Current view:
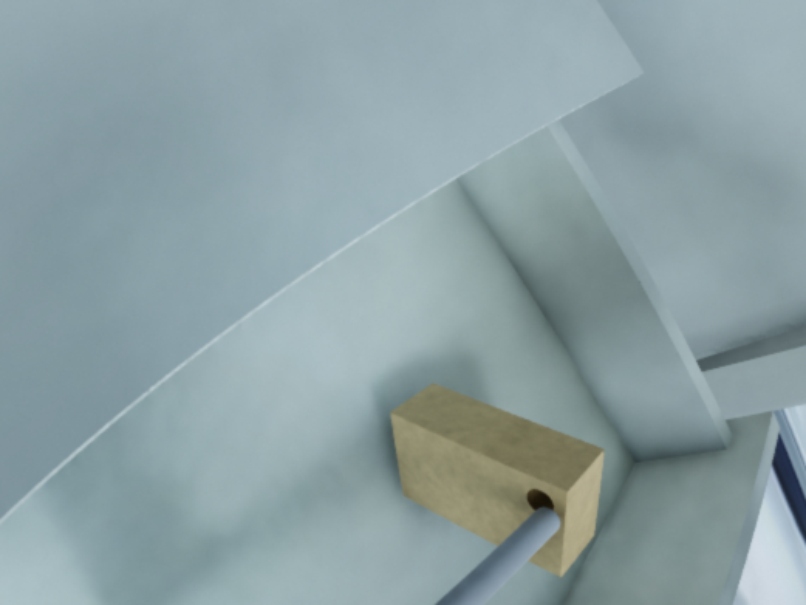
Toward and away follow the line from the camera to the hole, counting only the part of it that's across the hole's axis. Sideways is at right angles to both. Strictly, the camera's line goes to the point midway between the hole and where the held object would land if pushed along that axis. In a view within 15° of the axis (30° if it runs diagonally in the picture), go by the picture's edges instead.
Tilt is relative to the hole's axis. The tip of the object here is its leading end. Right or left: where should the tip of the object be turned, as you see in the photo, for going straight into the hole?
left
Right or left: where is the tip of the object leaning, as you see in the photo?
right
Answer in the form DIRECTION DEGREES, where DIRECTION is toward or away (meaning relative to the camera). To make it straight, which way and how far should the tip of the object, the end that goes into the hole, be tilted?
away 4
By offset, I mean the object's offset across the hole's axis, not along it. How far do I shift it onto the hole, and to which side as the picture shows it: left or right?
6.6 mm to the left
